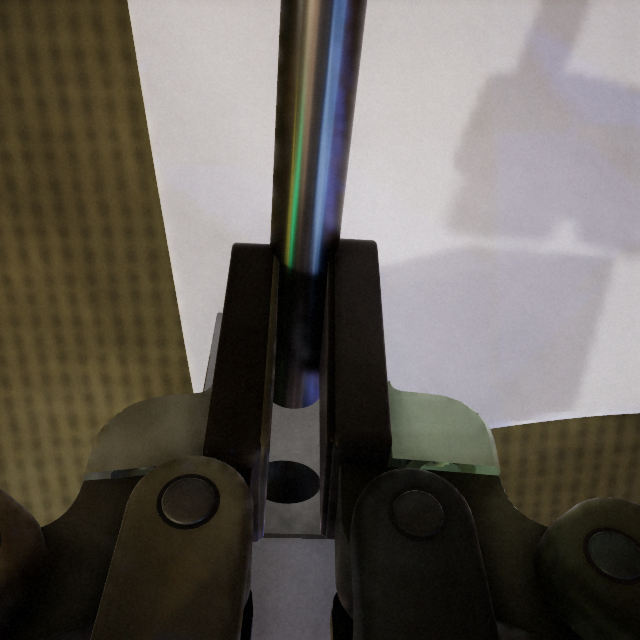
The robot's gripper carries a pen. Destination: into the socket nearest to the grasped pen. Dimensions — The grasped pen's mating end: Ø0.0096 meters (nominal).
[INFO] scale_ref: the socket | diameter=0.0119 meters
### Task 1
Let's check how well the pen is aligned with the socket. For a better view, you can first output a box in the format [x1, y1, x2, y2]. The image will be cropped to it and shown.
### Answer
[110, 180, 480, 550]
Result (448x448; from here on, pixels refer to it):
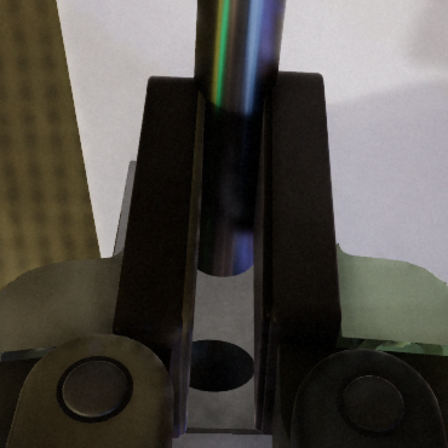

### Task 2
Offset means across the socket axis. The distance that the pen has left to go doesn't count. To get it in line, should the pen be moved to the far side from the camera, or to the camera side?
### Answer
To the camera side, 4 mm.

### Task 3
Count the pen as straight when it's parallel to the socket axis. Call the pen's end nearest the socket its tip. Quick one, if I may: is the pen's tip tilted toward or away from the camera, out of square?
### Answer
Away

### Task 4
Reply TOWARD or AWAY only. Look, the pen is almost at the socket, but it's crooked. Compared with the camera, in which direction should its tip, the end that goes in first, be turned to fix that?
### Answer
TOWARD

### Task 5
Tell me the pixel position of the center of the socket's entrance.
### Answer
(212, 364)

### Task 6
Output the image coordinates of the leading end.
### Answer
(221, 255)

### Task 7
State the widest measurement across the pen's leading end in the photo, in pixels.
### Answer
71 px

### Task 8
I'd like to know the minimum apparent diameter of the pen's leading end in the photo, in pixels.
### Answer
49 px

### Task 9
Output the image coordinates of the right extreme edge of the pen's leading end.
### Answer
(256, 258)

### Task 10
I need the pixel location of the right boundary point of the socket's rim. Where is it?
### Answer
(255, 367)

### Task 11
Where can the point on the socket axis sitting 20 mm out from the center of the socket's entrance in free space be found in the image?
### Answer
(222, 237)

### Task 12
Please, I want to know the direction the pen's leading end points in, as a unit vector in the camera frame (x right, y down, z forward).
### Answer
[-0.08, 0.78, 0.62]

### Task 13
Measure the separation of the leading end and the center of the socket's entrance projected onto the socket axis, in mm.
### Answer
15 mm

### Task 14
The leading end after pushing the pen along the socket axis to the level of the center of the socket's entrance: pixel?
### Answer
(213, 349)

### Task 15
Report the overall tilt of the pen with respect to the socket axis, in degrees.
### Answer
15°
